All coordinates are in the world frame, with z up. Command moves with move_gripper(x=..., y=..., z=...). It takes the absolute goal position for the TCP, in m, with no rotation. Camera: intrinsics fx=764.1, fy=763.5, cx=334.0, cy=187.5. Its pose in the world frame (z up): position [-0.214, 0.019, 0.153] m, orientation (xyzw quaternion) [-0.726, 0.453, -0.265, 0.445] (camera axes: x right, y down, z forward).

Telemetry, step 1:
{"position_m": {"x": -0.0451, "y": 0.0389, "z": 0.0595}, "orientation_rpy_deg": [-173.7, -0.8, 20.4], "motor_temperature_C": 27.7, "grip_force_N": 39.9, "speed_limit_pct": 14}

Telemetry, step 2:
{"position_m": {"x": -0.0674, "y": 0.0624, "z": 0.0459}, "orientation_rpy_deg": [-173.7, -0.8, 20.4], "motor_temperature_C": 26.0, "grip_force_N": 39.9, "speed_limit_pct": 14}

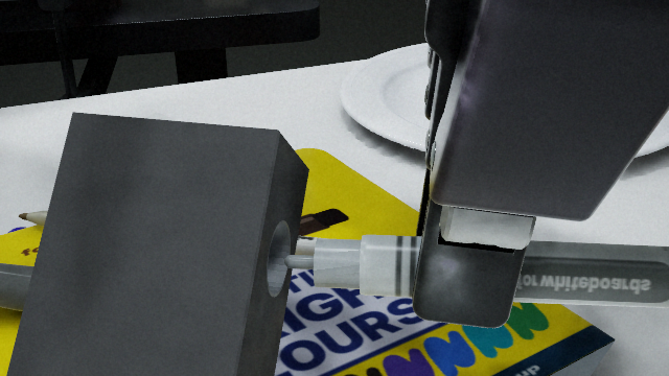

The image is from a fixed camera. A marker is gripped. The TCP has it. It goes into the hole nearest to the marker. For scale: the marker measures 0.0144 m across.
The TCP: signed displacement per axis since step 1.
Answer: {"x": -0.0223, "y": 0.0235, "z": -0.0136}
